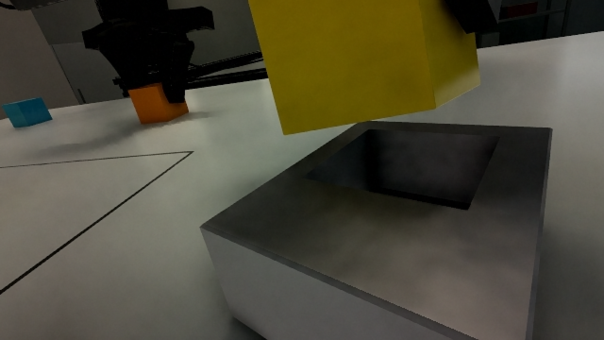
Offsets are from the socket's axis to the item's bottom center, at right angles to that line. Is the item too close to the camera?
No.

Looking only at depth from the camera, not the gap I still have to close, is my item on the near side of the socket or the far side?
It's on the far side.

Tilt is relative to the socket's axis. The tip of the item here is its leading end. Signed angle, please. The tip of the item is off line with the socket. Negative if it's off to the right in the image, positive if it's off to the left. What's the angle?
-8°

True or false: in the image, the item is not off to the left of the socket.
False

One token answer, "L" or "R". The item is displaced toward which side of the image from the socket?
L

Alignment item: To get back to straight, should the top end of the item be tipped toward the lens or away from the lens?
The top end should be tipped 10° toward the lens.

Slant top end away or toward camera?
toward

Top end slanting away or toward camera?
away
